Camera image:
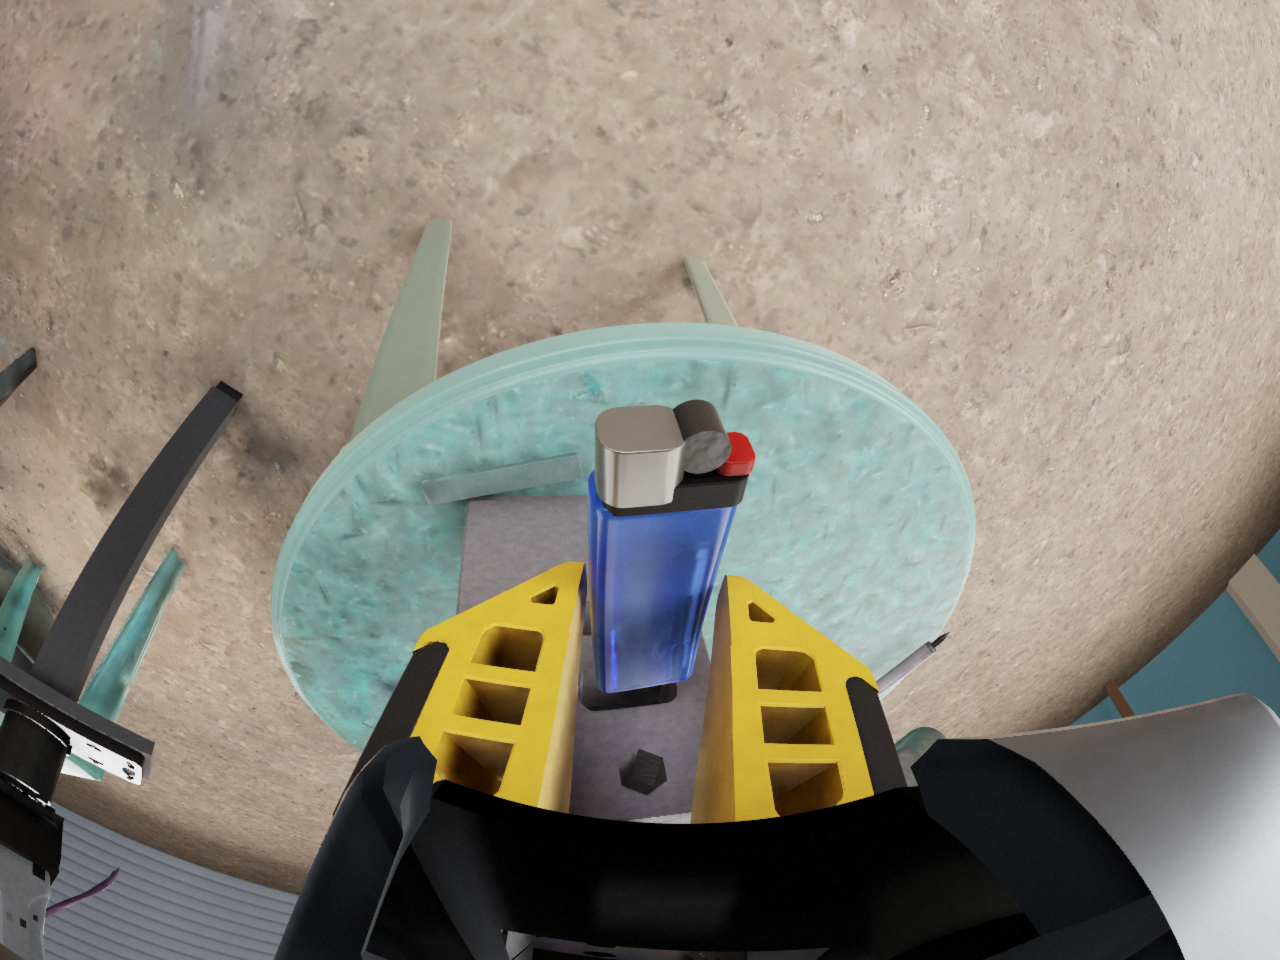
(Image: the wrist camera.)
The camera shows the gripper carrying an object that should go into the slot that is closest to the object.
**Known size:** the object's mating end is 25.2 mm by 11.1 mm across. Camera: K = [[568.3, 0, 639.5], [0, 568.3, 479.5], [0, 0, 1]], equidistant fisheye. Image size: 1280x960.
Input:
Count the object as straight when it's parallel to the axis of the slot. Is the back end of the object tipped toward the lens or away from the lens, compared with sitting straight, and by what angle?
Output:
Toward the lens, 7°
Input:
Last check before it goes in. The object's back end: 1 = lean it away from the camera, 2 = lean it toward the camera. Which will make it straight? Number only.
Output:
1
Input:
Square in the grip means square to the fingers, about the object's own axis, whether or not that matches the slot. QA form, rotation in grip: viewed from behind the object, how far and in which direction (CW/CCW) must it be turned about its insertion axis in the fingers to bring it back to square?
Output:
14° CW
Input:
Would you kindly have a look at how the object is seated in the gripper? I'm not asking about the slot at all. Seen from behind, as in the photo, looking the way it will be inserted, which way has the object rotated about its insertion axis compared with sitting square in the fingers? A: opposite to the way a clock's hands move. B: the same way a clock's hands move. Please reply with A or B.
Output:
A
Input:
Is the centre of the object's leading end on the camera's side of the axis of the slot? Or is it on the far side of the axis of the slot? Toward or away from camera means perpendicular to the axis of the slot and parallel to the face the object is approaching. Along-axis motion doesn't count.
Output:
camera's side
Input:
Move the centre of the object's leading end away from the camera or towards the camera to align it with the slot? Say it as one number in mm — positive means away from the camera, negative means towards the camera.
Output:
+3.3
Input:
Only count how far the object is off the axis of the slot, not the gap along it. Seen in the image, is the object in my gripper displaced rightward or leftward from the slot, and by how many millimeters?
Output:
Rightward, 3.2 mm
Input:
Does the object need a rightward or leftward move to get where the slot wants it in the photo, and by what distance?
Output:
Leftward, 3.2 mm
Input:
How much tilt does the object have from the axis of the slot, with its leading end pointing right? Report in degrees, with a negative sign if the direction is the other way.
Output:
+1
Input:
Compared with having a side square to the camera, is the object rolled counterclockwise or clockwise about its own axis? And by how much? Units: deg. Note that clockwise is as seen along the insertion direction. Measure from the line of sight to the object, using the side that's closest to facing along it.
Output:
counterclockwise, 18°
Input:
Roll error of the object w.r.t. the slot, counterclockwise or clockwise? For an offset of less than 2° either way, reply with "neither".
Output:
neither
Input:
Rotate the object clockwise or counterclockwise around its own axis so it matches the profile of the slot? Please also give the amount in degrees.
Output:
clockwise, 1°
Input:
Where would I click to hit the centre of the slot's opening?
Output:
(627, 687)
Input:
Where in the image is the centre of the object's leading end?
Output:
(642, 670)
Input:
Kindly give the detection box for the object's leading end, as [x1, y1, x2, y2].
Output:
[593, 647, 691, 694]
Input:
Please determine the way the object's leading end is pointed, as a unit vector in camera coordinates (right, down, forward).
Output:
[-0.06, 0.71, 0.70]
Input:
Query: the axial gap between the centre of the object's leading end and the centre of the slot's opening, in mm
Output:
15.1 mm
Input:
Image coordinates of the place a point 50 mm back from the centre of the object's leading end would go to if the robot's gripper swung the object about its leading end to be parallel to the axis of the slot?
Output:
(669, 525)
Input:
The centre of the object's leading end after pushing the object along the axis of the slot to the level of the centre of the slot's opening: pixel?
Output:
(637, 699)
